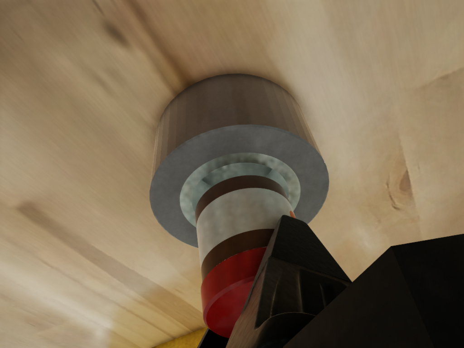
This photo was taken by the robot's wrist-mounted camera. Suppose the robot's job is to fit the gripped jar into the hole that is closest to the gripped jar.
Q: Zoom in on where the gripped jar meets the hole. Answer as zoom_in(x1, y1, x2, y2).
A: zoom_in(150, 130, 320, 300)
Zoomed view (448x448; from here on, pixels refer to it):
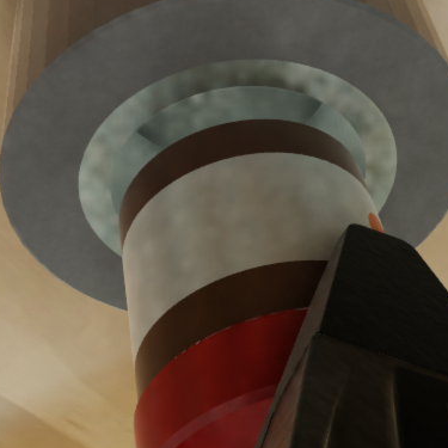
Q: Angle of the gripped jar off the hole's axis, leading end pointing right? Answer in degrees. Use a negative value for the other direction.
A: -4
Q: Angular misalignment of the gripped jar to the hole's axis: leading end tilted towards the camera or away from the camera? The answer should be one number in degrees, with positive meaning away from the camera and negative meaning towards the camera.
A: 0
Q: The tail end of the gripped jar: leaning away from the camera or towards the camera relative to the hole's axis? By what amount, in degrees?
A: 0 deg
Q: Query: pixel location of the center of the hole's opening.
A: (239, 184)
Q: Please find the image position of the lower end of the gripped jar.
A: (241, 204)
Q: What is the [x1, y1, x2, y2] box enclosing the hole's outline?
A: [110, 85, 366, 266]
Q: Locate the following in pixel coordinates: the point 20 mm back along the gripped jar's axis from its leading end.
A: (262, 293)
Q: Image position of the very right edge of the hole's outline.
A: (366, 165)
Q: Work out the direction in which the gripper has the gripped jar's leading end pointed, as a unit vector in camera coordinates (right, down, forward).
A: [-0.16, -0.65, 0.74]
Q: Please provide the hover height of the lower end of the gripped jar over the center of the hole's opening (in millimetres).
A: 5.5
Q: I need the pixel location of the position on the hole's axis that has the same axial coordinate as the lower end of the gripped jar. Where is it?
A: (242, 206)
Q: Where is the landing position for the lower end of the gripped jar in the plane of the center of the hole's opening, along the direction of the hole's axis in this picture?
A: (237, 182)
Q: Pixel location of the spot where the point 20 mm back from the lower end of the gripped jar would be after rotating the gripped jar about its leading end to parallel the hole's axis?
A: (254, 295)
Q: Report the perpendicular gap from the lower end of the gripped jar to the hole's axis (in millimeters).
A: 0.5
